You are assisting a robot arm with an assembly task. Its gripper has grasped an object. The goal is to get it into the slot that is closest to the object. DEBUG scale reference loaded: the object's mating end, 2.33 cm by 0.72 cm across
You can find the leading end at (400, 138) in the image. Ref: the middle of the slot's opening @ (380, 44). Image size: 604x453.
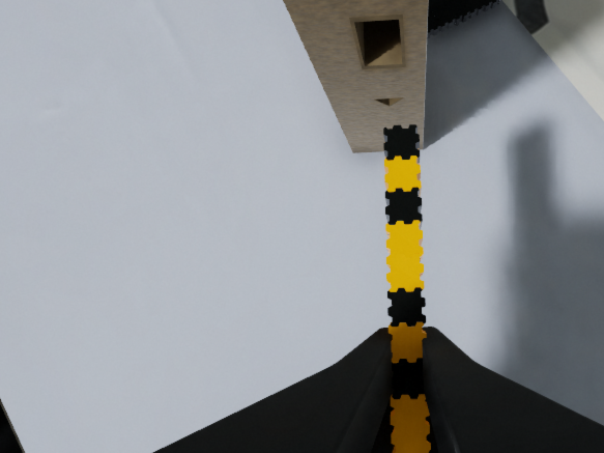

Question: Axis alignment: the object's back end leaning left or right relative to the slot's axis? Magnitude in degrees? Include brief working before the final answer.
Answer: Leading end at (400, 138)
50 mm back along its center line: (407, 381)
If it were straight, that would be at (412, 381)
The difference has a component of 5.0 px left
At about 5.0 px/mm, that's 5.0 / 5.0 = 1.0 mm
Its back end leans asin(1.0 / 50) = 1° that way, so its leading end points right
Final answer: Left, 1°
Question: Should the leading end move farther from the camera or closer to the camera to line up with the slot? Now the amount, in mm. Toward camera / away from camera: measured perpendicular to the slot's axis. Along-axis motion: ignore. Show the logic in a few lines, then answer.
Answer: Leading end at (400, 138), slot at (380, 44)
Gap along the axis ≈ 19.9 mm
Pushed straight in, it lands at (396, 51)
Its miss has a component of 7.9 px farther from the camera
Scale that way ≈ 1.72 px/mm
Offset = 7.9 / 1.72 = 4.6 mm
Final answer: Closer, 4.6 mm
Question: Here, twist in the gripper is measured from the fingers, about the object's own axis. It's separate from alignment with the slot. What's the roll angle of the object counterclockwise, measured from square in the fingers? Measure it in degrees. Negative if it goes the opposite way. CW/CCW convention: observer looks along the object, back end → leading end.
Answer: -1
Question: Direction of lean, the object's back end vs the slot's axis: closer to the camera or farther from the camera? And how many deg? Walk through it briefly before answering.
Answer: If it were straight, the object would be seen about 76° from end-on
It's seen about 76° from end-on
Its back end leans 76 - 76 = 0°
Final answer: 0°
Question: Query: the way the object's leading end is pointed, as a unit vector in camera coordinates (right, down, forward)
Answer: [-0.02, -0.98, 0.22]
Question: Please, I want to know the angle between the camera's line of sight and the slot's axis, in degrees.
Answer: 68°
